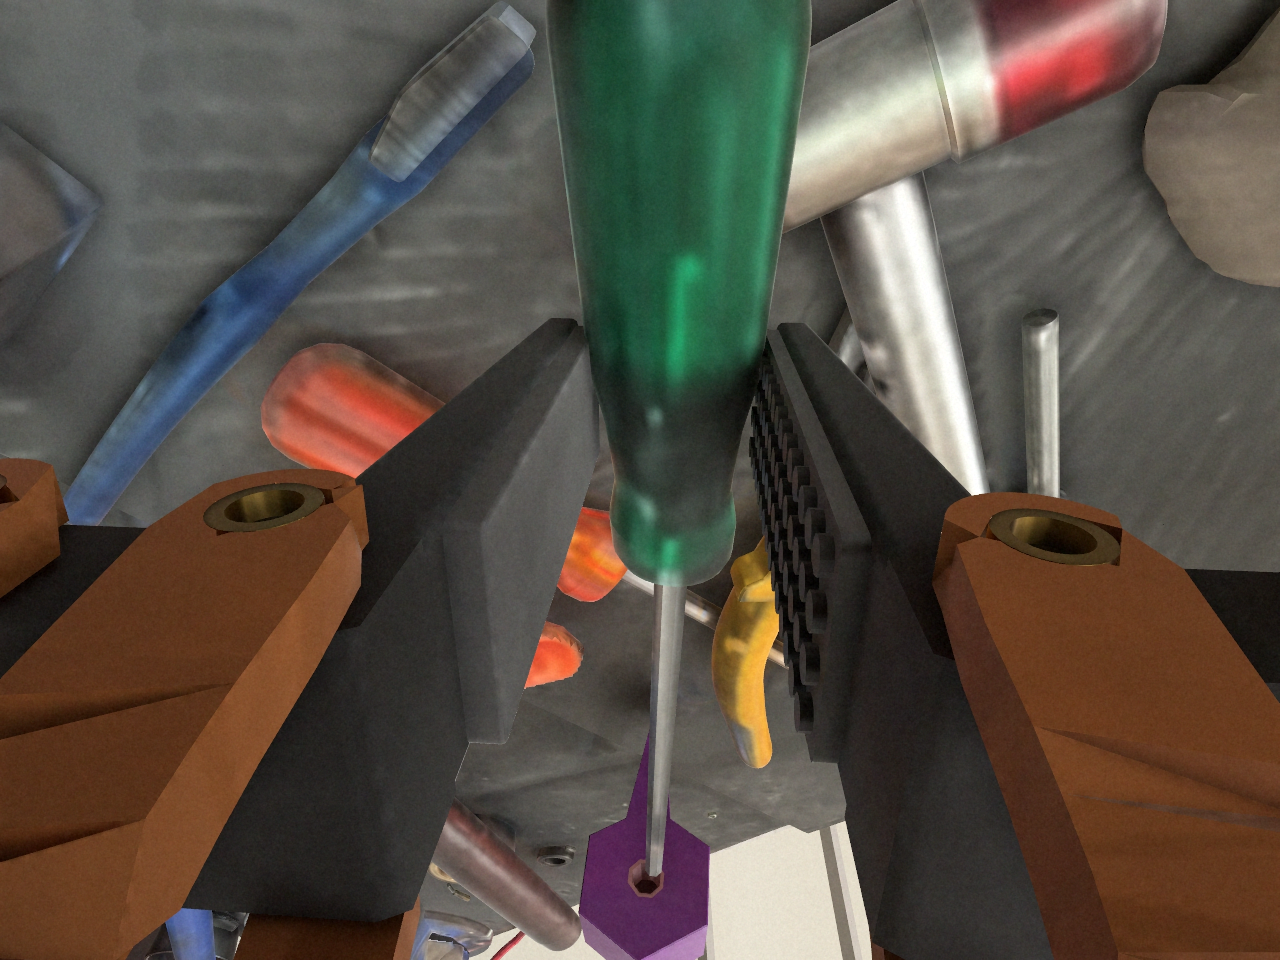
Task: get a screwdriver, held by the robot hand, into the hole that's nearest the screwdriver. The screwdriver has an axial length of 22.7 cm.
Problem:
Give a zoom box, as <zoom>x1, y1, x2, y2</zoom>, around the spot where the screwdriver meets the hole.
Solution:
<zoom>590, 780, 750, 940</zoom>
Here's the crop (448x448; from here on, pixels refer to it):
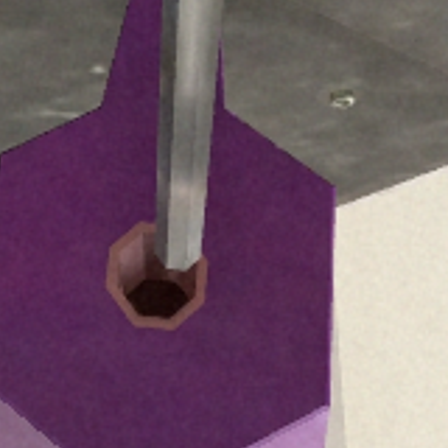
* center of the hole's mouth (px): (156, 274)
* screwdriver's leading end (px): (178, 248)
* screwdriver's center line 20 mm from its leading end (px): (179, 163)
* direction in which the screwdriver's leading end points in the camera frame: [0.01, 0.77, 0.64]
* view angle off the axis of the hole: 18°
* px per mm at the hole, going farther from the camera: 9.4
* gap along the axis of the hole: 22.3 mm
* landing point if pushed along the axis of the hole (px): (179, 319)

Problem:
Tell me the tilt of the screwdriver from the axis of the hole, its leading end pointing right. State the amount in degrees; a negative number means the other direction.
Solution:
-1

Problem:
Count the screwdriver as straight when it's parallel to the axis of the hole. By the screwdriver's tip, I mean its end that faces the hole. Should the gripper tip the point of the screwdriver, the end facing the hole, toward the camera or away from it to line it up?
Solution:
Away from it

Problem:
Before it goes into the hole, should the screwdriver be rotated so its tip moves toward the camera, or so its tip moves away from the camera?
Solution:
It should be rotated so its tip moves away from the camera.

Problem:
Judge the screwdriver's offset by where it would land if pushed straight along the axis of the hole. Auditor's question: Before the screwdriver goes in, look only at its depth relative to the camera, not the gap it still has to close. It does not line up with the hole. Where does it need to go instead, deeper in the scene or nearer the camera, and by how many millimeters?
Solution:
Deeper in the scene, 4.8 mm

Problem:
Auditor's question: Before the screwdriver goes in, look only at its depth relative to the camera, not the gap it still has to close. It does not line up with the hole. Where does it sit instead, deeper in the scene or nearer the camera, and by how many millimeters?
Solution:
Nearer the camera, 4.8 mm
